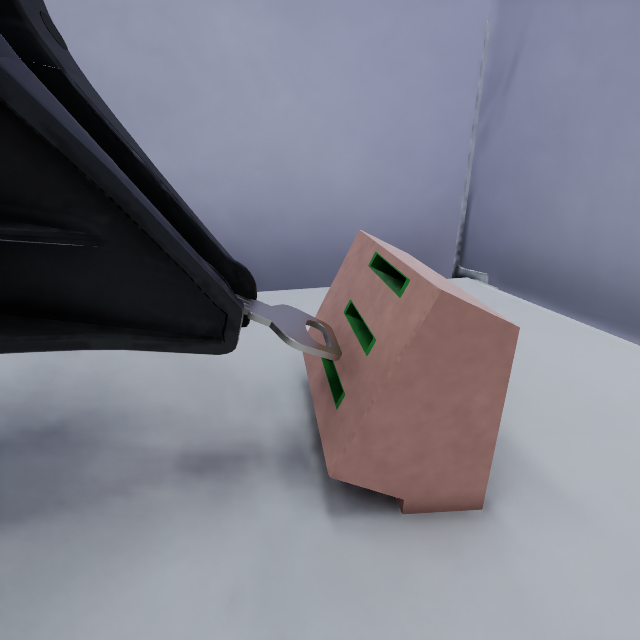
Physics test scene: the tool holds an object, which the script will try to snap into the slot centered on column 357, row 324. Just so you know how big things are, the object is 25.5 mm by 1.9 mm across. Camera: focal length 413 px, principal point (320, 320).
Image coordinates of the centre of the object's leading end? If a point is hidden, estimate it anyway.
(335, 342)
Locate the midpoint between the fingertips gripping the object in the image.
(246, 283)
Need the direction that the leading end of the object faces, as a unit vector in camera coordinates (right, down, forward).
[0.89, 0.37, 0.28]
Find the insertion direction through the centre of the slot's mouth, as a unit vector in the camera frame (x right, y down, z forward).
[0.89, 0.37, 0.27]
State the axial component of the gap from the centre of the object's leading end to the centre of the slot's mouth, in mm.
5.0 mm
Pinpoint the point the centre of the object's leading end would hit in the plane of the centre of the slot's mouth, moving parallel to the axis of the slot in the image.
(351, 349)
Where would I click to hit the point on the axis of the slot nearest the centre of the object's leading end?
(342, 317)
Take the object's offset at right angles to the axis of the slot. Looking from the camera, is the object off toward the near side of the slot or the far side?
Near side
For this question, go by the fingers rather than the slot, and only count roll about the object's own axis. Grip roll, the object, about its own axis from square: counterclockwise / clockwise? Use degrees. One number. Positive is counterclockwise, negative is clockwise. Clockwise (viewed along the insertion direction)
0
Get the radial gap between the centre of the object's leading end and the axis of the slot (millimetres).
7.7 mm
